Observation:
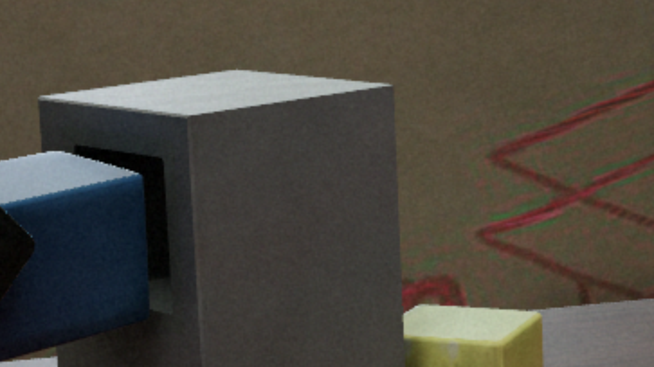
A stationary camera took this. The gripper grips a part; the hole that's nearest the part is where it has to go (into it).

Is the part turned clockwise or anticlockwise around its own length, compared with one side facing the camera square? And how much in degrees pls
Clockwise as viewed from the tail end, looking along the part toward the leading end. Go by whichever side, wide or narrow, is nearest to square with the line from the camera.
18.8° clockwise
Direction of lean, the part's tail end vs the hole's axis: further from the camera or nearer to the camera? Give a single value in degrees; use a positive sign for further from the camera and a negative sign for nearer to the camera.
-0.6
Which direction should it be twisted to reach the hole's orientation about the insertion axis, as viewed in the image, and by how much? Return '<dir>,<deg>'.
counterclockwise,4.6
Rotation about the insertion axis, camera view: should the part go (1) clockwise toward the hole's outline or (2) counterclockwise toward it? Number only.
2
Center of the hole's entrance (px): (122, 228)
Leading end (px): (104, 233)
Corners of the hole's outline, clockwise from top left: (73, 144), (163, 157), (173, 314), (84, 294)
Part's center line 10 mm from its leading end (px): (61, 244)
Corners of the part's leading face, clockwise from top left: (57, 148), (146, 173), (153, 320), (65, 290)
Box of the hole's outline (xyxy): [73, 144, 173, 314]
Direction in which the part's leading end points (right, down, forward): [0.72, -0.20, 0.66]
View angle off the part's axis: 56.0°
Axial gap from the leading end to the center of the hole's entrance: 3.9 mm
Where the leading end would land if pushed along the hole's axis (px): (121, 230)
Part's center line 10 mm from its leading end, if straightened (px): (60, 241)
